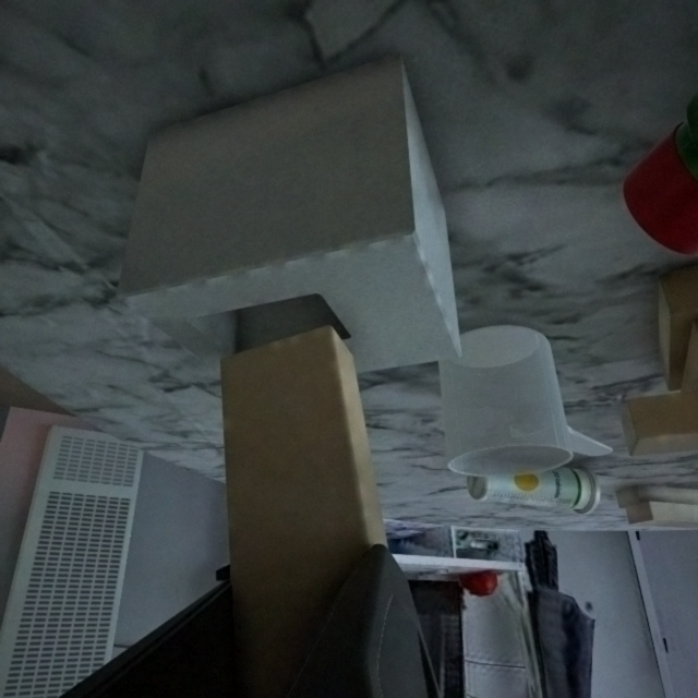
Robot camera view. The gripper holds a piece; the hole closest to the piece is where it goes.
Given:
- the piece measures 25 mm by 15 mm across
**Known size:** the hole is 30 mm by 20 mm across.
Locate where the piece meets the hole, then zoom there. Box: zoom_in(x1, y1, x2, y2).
zoom_in(70, 260, 500, 690)
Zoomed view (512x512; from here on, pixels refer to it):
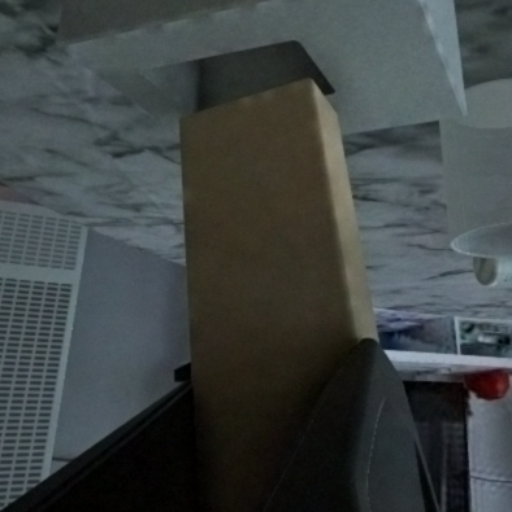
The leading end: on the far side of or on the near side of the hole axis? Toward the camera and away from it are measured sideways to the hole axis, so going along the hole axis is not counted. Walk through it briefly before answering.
Leading end at [260, 114], hole at [240, 82]
Gap along the axis ≈ 5.4 mm
Pushed straight in, it lands at [261, 88]
Its miss has a component of 4.5 px to the far side
Scale that way ≈ 2.6 px/mm
Offset = 4.5 / 2.6 = 1.7 mm
Answer: Far side
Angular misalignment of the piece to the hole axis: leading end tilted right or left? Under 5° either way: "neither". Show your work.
Leading end at [260, 114]
50 mm back along its center line: [296, 416]
If it were straight, that would be at [247, 422]
The difference has a component of 47.6 px right
At about 6.96 px/mm, that's 47.6 / 6.96 = 6.8 mm
Its back end leans asin(6.8 / 50) = 8° that way, so its leading end points left
Answer: Left
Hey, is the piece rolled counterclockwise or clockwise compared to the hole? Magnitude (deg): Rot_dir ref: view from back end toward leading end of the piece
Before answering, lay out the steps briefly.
Across its leading end, its midline runs from [197, 133] to [325, 94]
Matched to the hole, that would run from [198, 133] to [324, 93]
So it's rolled about 2° clockwise
Answer: Clockwise, 2°
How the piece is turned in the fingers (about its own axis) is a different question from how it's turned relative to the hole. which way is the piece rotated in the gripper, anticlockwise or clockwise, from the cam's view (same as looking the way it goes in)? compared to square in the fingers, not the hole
clockwise
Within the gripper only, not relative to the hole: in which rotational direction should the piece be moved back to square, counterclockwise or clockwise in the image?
Counterclockwise
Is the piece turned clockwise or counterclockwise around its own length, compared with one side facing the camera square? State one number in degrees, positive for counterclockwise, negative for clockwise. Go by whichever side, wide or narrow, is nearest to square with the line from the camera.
20
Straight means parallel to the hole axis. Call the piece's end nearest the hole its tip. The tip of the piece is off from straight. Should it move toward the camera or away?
toward
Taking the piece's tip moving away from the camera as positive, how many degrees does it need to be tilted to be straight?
-4°
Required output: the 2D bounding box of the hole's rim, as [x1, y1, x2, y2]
[137, 39, 337, 117]
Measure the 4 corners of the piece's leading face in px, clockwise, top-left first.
[176, 116], [311, 74], [337, 112], [215, 148]
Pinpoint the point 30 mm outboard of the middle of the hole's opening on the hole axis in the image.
[231, 246]
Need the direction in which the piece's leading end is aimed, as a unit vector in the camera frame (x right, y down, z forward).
[-0.16, -0.86, 0.49]
